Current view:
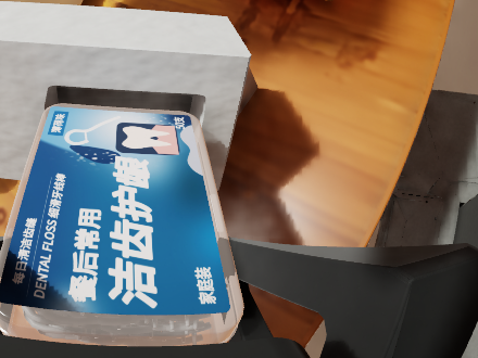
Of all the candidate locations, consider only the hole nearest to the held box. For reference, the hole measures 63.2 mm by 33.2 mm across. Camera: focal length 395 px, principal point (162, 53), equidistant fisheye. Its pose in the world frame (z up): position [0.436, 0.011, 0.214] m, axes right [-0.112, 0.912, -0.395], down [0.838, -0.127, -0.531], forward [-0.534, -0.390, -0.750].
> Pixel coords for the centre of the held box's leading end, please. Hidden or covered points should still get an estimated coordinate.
(119, 136)
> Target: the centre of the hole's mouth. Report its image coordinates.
(123, 125)
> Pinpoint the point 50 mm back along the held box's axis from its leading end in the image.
(117, 234)
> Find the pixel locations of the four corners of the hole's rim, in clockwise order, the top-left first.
(43, 84), (208, 94), (195, 160), (47, 152)
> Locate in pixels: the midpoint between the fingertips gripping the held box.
(117, 259)
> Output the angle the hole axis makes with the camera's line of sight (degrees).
35.4 degrees
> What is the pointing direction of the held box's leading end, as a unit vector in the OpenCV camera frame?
[-0.07, -0.43, 0.90]
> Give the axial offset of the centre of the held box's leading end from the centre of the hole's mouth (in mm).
1.6 mm
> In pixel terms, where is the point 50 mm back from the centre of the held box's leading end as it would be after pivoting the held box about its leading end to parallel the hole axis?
(116, 233)
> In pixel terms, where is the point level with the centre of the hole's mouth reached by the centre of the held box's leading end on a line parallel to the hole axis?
(119, 133)
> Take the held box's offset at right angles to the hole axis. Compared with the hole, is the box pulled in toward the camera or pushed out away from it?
Pushed out
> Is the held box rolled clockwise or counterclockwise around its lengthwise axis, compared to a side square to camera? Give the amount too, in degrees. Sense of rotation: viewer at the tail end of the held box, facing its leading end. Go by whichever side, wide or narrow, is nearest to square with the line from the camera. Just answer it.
clockwise, 1.5 degrees
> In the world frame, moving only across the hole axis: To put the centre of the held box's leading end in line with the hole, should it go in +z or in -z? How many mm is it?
+z, 2.3 mm
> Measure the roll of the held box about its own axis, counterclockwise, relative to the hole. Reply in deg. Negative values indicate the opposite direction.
-0.3
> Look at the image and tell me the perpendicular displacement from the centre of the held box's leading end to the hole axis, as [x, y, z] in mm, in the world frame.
[-2.4, 2.7, 2.3]
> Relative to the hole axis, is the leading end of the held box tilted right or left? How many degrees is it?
left, 0.4 degrees
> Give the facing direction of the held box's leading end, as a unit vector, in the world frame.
[-0.83, -0.36, -0.42]
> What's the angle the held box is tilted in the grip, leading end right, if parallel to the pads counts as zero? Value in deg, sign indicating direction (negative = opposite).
-0.3
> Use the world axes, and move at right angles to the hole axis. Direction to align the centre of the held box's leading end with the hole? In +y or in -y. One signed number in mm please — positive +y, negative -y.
2.7
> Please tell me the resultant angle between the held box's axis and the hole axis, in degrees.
0.5 degrees
